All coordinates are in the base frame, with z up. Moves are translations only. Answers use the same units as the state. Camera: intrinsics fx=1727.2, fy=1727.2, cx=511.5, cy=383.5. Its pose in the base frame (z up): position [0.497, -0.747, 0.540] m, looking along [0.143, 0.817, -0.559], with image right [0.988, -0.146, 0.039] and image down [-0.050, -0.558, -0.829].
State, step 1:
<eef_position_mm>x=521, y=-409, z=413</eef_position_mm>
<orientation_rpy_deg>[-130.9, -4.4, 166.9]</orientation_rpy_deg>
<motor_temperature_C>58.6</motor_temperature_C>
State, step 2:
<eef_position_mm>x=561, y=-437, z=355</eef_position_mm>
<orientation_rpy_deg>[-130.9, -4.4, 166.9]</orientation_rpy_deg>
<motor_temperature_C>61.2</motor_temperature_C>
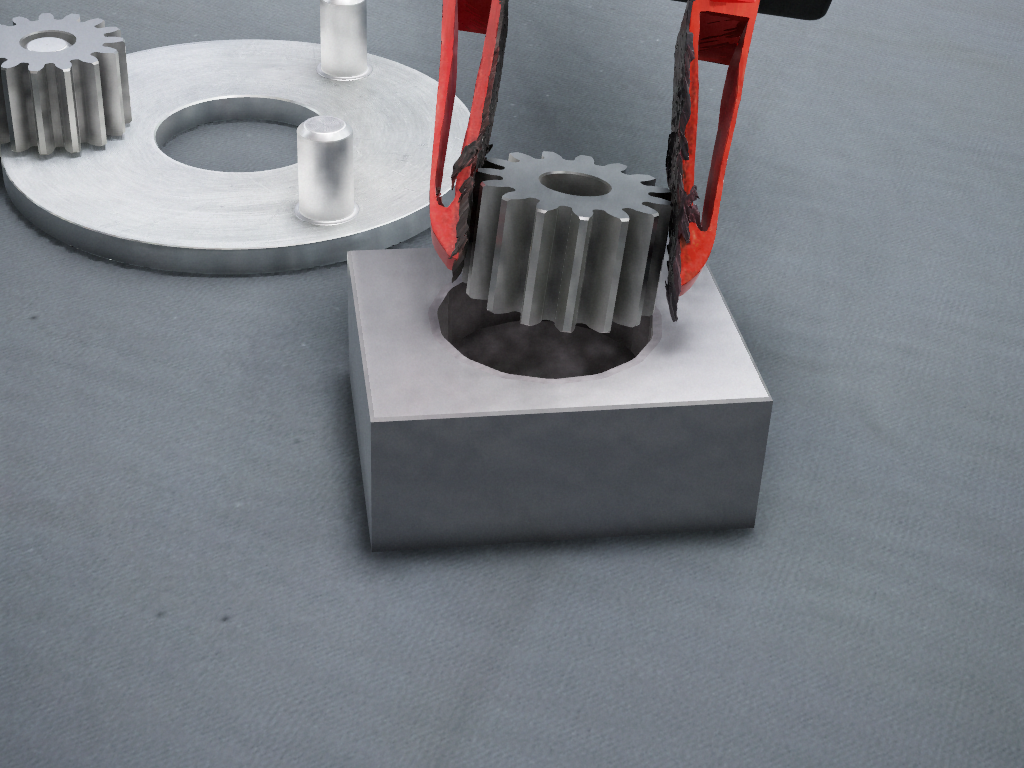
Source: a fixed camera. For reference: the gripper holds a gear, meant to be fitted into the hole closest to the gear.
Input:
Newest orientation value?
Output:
[-130.9, -4.4, 166.9]
